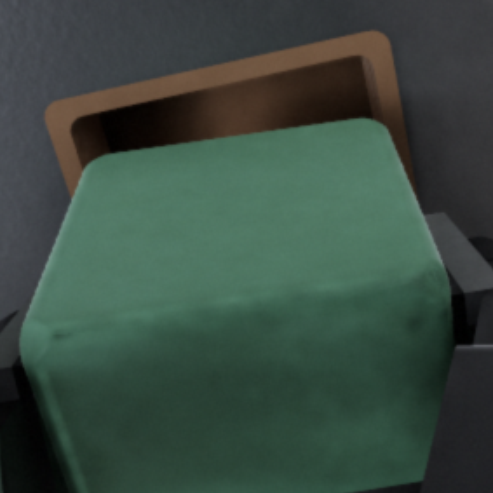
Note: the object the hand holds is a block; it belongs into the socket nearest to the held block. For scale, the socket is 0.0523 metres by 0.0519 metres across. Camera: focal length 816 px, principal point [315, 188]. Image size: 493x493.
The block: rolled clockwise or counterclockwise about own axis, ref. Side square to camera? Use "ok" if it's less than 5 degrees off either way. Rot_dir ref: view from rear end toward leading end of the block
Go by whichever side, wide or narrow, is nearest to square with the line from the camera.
Counterclockwise
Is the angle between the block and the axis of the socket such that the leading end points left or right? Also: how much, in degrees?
1 degree left
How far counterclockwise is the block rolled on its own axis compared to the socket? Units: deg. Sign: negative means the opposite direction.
-5
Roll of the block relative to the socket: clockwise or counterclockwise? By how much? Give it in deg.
5 degrees clockwise
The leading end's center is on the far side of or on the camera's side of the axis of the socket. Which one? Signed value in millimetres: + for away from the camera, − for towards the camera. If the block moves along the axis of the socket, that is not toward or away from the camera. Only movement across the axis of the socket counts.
3.3
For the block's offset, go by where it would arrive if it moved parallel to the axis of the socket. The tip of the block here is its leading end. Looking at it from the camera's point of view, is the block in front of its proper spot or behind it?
behind
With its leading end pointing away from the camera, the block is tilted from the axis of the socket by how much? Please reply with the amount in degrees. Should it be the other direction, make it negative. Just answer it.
-7
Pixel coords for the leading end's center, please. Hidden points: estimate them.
[257, 258]
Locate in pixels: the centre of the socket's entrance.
[254, 227]
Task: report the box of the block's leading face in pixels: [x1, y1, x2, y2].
[85, 111, 402, 386]
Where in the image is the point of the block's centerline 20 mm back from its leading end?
[259, 329]
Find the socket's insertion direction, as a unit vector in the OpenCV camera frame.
[-0.07, -0.34, 0.94]
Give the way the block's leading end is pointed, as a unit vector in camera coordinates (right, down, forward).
[-0.08, -0.45, 0.89]
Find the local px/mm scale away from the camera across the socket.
5.2
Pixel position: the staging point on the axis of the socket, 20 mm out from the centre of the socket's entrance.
[254, 277]
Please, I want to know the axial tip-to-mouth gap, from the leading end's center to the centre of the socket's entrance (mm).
6.2
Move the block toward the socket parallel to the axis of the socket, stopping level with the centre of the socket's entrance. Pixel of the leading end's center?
[257, 244]
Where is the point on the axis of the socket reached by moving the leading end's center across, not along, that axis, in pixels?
[254, 241]
